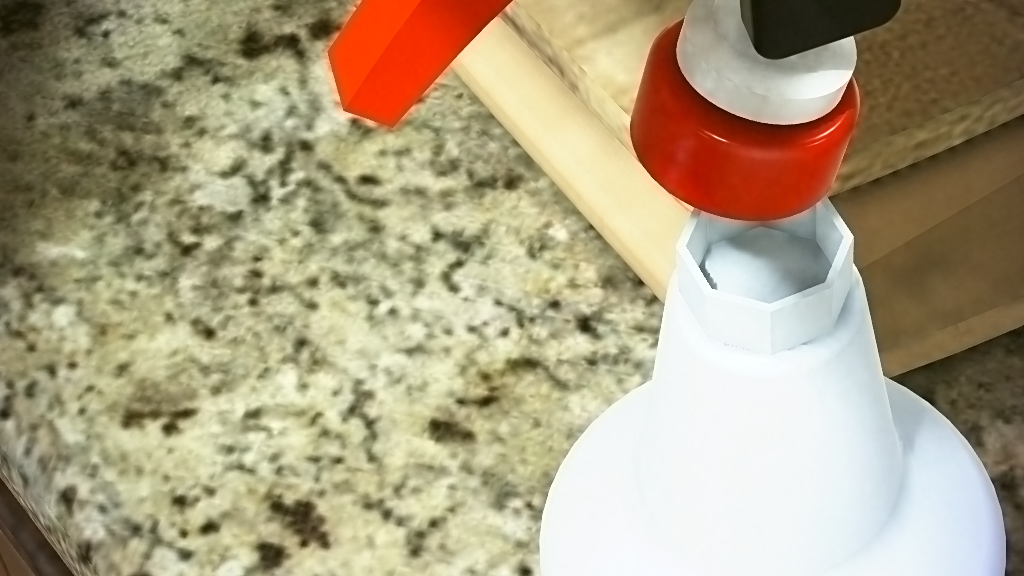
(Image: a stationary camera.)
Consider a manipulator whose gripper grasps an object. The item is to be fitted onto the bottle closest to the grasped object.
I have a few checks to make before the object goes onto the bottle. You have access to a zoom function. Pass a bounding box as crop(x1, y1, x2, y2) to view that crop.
crop(560, 20, 940, 400)
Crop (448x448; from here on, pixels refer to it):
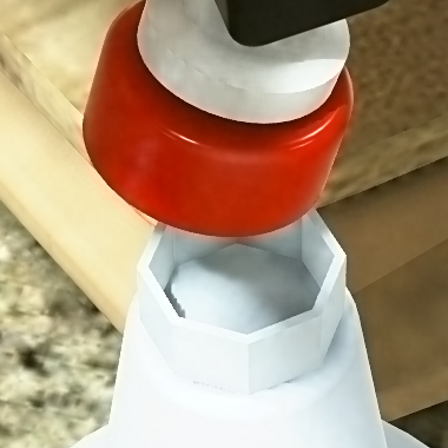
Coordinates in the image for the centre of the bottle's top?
(241, 260)
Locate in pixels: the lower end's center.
(205, 144)
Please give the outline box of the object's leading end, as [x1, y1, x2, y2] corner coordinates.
[83, 56, 327, 237]
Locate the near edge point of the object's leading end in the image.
(209, 235)
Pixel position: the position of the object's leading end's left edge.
(82, 125)
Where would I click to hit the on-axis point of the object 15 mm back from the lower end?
(232, 62)
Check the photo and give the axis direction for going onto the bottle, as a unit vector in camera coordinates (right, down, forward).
[0.09, 0.61, 0.79]
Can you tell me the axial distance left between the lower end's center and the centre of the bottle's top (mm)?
13.3 mm
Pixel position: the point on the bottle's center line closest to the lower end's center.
(239, 196)
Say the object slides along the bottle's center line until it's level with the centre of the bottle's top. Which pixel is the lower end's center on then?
(207, 209)
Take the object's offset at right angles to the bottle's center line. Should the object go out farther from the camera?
No
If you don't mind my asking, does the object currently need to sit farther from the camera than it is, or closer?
closer
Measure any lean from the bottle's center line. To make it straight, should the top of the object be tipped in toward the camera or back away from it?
It should be tipped 4 degrees in toward the camera.
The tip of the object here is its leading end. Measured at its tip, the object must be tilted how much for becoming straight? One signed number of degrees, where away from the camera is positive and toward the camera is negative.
+4°
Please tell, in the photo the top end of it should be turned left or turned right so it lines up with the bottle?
left
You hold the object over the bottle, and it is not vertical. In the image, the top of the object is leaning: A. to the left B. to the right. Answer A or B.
B
